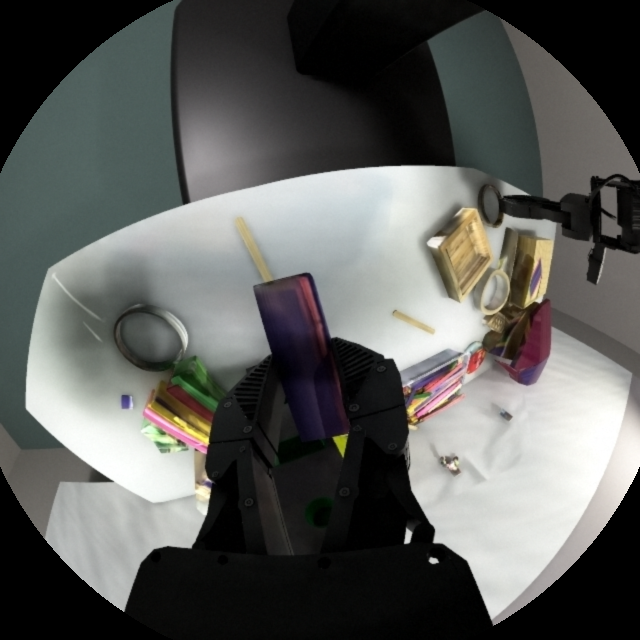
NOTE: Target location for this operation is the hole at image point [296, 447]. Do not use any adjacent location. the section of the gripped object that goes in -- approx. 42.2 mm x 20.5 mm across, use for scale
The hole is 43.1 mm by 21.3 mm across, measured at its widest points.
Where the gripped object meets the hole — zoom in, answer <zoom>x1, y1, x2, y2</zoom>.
<zoom>170, 250, 440, 520</zoom>
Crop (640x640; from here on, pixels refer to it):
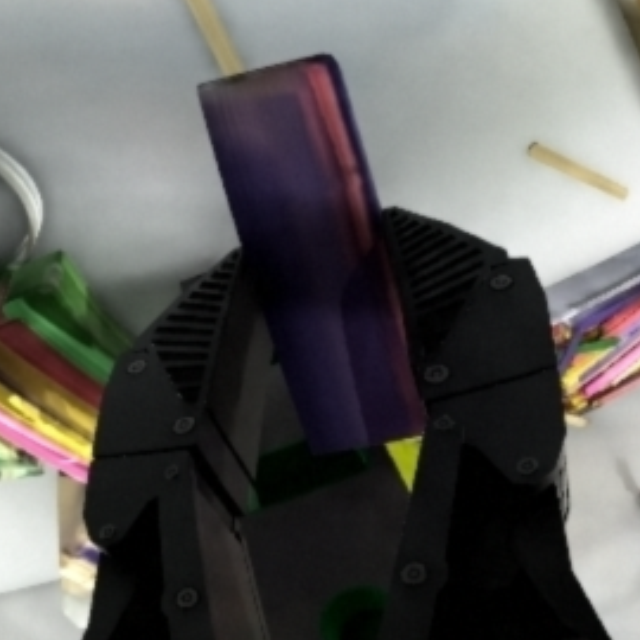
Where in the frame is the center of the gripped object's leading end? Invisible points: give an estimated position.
(375,429)
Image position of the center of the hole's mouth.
(300,467)
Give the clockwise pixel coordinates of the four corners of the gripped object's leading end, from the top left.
(317,423), (433,399), (440,435), (314,459)
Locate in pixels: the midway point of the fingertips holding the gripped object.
(326,265)
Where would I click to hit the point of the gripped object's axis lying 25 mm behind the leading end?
(357,372)
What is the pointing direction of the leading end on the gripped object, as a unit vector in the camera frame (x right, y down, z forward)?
[0.24, 0.94, 0.24]
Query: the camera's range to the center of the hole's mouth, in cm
20.9 cm
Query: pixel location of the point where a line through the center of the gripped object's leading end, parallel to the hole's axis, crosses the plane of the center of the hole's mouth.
(381,444)
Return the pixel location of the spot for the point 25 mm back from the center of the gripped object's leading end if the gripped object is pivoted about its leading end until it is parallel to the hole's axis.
(360,383)
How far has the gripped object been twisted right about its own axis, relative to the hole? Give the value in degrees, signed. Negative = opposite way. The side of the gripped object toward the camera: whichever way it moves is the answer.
-16
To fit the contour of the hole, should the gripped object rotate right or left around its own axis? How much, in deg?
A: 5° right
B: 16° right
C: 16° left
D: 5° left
B
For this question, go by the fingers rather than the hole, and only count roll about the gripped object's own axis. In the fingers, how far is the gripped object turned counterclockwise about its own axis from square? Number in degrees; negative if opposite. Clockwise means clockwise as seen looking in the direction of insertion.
0
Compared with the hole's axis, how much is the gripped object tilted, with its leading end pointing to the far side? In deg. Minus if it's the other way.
-13
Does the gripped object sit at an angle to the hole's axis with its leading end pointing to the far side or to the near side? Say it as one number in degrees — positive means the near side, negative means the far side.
+13
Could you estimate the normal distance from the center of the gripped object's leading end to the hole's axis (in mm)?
29
